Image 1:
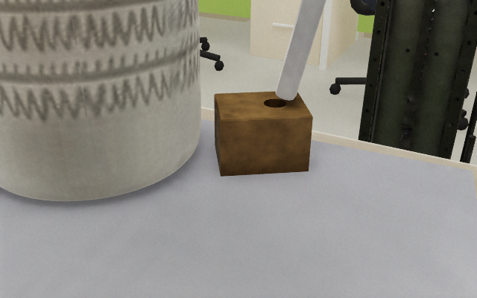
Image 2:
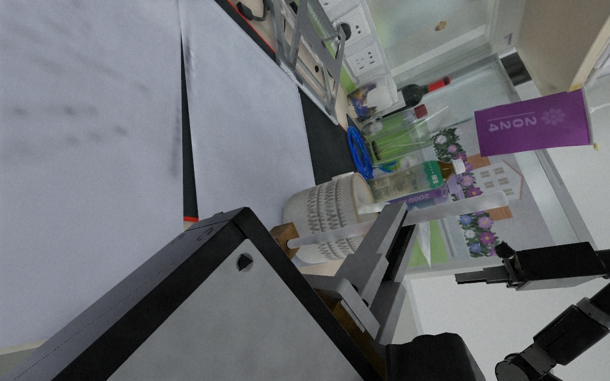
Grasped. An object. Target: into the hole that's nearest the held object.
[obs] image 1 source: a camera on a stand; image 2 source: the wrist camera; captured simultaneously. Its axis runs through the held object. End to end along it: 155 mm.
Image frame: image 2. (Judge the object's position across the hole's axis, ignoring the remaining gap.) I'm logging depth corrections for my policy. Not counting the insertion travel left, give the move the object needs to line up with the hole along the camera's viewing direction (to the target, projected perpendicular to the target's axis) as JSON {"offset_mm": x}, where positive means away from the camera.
{"offset_mm": 3.5}
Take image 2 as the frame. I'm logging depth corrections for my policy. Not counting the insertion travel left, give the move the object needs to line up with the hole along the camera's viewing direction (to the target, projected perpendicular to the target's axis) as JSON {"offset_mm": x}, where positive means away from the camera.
{"offset_mm": 3.5}
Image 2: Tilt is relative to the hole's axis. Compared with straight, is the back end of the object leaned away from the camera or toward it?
Toward the camera
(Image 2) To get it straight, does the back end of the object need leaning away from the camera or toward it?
Away from the camera
